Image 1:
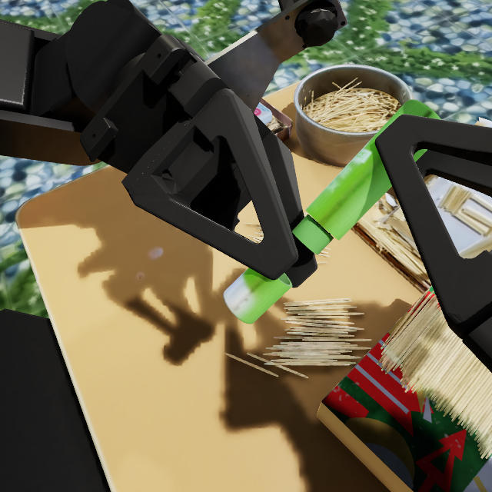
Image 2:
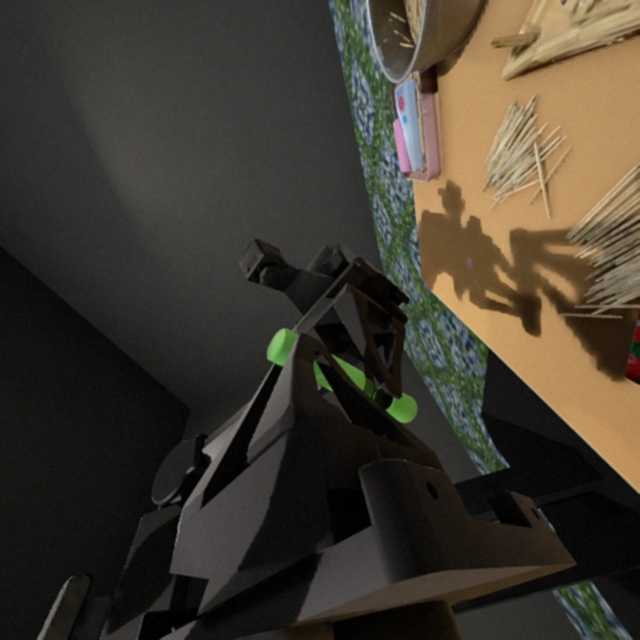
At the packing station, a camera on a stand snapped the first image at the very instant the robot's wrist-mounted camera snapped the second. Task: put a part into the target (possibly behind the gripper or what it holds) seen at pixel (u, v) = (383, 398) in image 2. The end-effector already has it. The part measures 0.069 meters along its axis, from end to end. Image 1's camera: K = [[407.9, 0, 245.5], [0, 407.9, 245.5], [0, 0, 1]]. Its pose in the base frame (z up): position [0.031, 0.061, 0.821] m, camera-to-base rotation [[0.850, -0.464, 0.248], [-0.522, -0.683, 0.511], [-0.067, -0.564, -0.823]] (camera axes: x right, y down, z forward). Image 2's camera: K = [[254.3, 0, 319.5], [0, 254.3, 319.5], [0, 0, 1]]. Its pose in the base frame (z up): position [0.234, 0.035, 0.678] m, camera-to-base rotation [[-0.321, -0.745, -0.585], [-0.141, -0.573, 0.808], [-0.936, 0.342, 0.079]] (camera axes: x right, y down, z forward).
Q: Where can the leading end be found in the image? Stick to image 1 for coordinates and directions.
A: (304, 243)

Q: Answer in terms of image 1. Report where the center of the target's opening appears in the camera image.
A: (276, 270)

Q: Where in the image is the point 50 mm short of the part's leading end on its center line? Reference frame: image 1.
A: (391, 151)

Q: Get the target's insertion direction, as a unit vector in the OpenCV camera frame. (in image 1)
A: [-0.69, 0.69, 0.22]

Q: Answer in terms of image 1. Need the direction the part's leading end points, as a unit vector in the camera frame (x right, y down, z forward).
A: [-0.66, 0.72, 0.19]

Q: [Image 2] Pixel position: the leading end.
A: (365, 390)

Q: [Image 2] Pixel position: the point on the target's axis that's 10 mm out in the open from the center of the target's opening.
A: (373, 393)

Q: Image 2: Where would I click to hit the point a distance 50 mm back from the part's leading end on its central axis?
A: (303, 357)

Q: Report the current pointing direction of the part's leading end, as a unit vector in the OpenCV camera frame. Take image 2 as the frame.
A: [0.77, 0.49, 0.42]

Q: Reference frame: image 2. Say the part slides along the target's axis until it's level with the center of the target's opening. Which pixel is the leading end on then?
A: (383, 399)

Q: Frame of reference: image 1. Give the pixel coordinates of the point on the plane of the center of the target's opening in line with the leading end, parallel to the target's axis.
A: (276, 270)

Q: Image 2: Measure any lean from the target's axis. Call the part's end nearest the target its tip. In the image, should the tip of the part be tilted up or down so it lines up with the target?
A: up

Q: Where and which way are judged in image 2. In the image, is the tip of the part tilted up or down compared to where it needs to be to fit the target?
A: down

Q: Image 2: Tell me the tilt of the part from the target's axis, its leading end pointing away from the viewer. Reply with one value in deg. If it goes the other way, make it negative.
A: -2

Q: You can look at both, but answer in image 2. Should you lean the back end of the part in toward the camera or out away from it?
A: toward

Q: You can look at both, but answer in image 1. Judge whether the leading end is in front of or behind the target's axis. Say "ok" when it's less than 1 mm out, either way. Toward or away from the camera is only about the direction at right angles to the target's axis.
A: ok

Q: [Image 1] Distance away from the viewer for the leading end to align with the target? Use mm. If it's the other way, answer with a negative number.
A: 0
